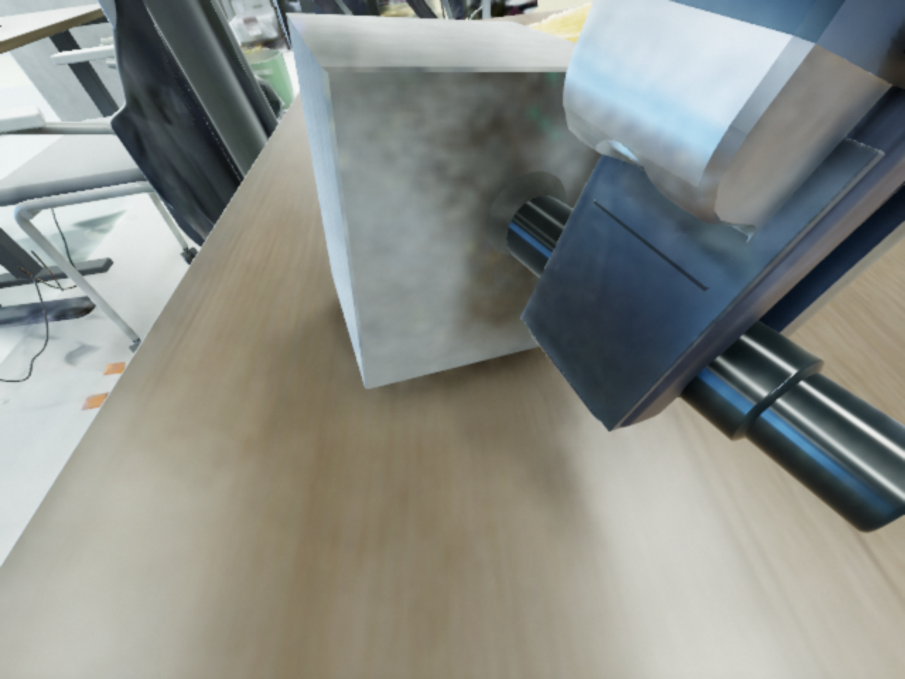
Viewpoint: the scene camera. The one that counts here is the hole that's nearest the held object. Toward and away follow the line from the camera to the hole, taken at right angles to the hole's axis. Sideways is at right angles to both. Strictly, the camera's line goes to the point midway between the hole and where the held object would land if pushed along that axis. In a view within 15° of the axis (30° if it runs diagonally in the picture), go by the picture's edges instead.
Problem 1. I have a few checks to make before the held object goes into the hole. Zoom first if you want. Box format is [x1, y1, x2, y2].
[400, 140, 570, 310]
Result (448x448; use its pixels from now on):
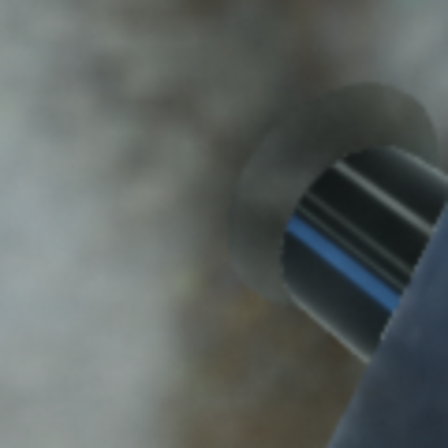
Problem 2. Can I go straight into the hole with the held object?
Not yet. Swing the held object's back end 6.2 deg down in the image, pivoting on its leading end. Then slide it straight in.
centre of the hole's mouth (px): (334, 202)
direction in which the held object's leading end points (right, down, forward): [-0.45, -0.61, 0.66]
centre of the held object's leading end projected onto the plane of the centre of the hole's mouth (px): (328, 207)
